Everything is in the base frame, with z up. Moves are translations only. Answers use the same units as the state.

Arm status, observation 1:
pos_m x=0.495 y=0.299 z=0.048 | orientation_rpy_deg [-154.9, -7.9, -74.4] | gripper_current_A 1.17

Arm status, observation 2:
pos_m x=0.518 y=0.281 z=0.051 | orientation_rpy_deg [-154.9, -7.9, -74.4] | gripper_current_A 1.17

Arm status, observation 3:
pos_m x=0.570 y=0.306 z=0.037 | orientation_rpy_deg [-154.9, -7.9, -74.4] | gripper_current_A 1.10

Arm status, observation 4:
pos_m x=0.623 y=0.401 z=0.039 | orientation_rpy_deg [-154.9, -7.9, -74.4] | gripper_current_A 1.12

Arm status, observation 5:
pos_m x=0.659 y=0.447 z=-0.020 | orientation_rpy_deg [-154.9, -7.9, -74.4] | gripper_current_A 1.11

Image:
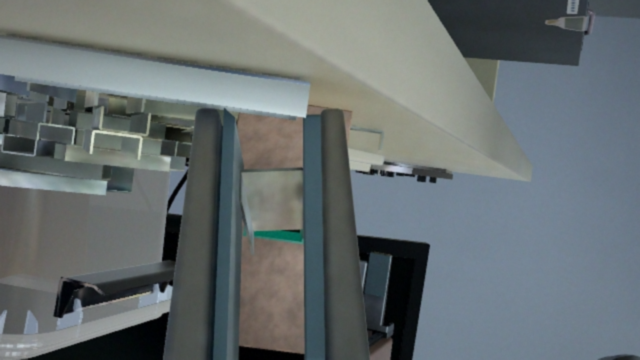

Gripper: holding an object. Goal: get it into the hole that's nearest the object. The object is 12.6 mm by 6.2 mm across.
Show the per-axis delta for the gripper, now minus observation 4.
x=0.036 y=0.046 z=-0.059
